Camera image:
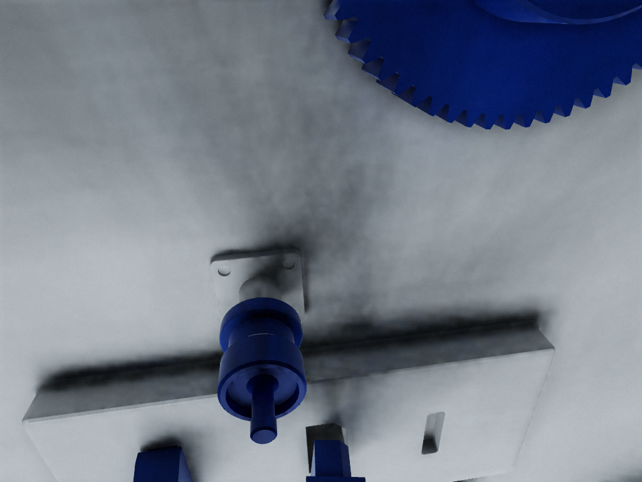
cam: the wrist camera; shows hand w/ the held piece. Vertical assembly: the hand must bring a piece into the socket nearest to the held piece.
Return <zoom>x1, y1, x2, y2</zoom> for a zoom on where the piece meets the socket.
<zoom>280, 380, 380, 480</zoom>
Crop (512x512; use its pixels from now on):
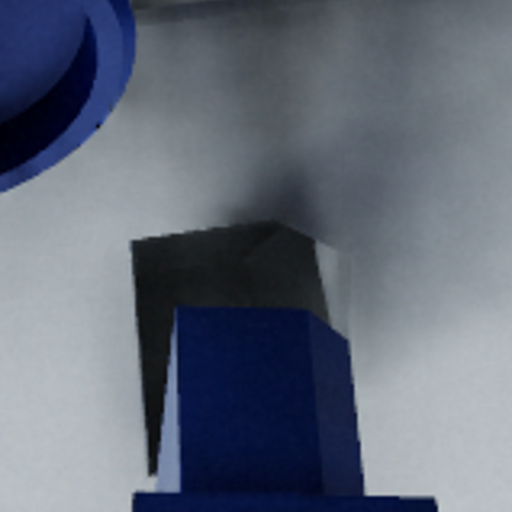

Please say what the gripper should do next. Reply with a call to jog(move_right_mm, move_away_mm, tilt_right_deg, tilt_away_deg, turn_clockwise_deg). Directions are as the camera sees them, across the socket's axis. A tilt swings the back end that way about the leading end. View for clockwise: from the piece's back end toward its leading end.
jog(0.1, -0.6, 6, 5, 0)
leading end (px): (248,429)
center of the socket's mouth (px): (237,348)
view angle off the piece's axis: 55°
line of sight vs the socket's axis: 57°
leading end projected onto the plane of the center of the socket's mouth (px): (236,356)
